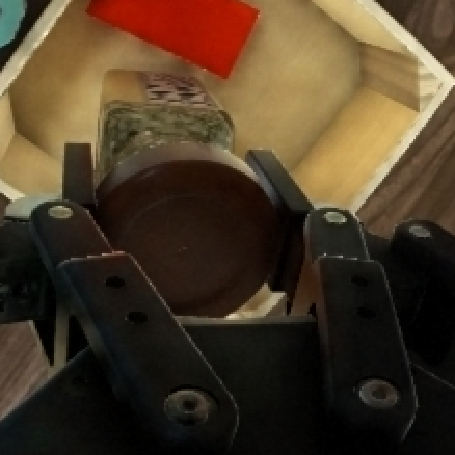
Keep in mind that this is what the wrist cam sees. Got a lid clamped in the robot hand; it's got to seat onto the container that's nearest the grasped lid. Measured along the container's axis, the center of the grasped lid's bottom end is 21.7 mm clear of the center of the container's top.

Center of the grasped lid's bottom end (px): [178, 228]
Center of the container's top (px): [169, 204]
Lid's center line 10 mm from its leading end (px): [183, 250]
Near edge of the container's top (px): [151, 140]
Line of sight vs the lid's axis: 31°
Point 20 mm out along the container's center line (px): [177, 233]
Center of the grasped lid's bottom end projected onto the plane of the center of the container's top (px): [169, 197]
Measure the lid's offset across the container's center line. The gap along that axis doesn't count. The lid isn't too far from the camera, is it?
No, it isn't.
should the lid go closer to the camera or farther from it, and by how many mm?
farther from the camera, 2.0 mm
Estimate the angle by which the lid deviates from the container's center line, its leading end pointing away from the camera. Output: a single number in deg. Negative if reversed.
-7
